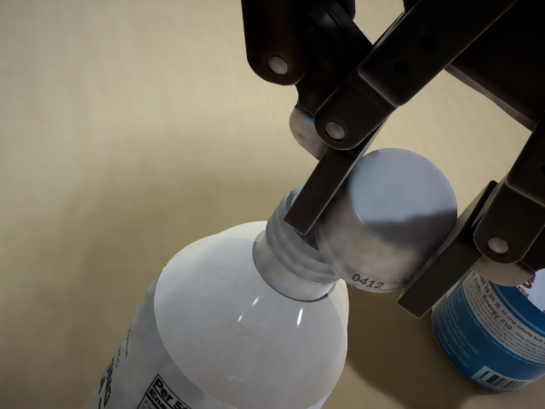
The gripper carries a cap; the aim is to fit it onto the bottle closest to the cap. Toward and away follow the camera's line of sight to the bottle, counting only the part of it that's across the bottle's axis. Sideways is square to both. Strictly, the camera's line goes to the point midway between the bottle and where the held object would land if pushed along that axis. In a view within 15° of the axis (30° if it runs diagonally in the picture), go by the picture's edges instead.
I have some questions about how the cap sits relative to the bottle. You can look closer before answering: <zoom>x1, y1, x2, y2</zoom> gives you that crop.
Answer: <zoom>220, 90, 510, 380</zoom>
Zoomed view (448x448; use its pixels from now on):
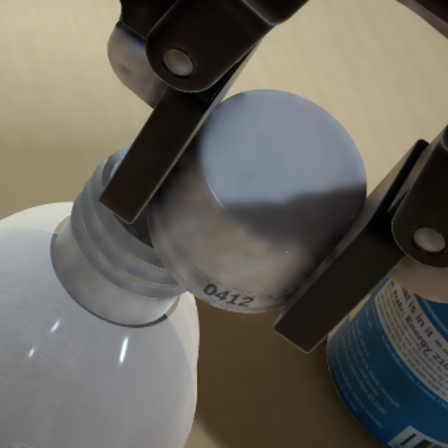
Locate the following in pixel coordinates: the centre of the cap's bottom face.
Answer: (234, 227)
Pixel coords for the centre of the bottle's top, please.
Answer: (165, 199)
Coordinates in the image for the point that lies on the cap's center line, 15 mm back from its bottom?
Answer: (265, 188)
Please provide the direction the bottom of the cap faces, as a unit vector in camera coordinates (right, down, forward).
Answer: [-0.25, 0.46, 0.85]
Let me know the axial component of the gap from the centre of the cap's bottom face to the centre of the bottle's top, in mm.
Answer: 4.9
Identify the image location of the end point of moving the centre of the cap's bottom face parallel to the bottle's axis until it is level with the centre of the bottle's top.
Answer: (221, 243)
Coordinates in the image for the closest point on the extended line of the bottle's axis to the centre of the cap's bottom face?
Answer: (177, 182)
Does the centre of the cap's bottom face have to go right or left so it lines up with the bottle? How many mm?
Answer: 12.6 mm left
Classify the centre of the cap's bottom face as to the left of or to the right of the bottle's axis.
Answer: Right
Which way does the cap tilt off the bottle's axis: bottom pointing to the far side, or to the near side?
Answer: Far side
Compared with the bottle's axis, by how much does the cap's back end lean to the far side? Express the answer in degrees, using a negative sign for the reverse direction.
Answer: -16.0
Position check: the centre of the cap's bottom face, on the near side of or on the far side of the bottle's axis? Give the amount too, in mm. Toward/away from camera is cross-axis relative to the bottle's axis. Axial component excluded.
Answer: 0.2 mm to the near side
